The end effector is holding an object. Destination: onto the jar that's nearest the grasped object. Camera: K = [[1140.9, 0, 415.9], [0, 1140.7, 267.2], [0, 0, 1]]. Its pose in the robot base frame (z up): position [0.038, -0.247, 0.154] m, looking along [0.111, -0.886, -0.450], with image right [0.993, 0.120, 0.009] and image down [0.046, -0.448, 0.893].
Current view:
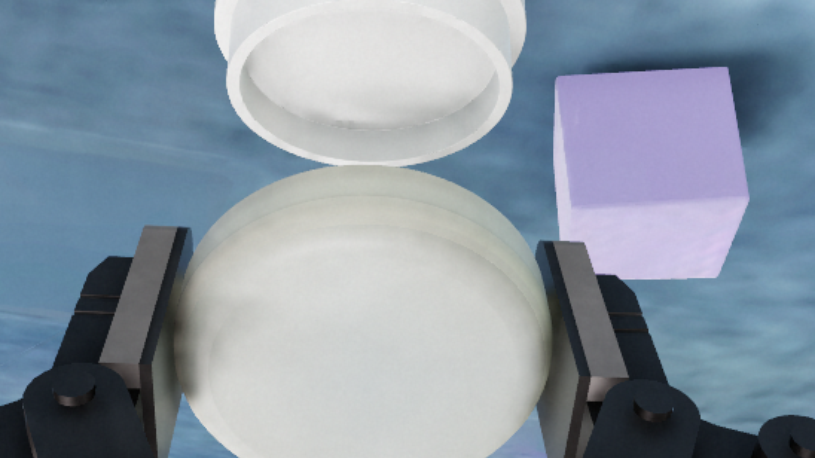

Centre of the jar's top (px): (370, 93)
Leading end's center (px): (364, 315)
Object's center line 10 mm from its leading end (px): (364, 360)
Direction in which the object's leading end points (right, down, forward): [-0.03, -0.61, 0.79]
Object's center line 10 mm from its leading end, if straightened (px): (363, 377)
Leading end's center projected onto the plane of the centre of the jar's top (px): (366, 138)
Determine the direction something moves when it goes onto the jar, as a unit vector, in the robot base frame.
[0.00, 0.00, -1.00]
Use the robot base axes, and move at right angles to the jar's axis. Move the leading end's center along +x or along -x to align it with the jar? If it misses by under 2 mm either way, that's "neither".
neither
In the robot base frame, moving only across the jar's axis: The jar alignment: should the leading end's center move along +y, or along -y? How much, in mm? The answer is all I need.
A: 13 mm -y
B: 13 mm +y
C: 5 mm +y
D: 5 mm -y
B
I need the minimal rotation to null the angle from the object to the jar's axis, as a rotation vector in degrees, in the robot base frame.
[25, 2, 0]
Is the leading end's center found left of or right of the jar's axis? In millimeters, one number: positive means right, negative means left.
0
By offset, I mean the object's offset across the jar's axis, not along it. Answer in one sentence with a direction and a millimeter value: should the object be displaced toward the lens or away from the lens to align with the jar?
It should be displaced 13 mm toward the lens.
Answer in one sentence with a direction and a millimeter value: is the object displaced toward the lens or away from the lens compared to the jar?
It is displaced 13 mm away from the lens.
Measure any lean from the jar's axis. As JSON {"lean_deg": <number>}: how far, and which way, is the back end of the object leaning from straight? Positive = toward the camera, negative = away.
{"lean_deg": 26}
